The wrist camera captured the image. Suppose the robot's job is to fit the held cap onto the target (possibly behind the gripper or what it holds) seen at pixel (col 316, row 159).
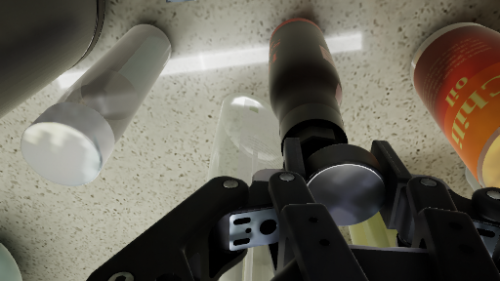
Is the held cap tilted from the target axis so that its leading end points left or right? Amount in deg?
Right, 0.2°

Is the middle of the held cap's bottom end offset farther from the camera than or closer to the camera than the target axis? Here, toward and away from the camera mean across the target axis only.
Closer

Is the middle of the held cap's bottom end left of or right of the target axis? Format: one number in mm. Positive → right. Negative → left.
8.1

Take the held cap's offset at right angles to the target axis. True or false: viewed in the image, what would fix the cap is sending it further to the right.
False

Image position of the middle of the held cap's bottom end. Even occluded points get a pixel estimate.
[339, 176]

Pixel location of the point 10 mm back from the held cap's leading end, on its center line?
[343, 192]

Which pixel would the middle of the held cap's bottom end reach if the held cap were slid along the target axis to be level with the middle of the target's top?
[332, 146]
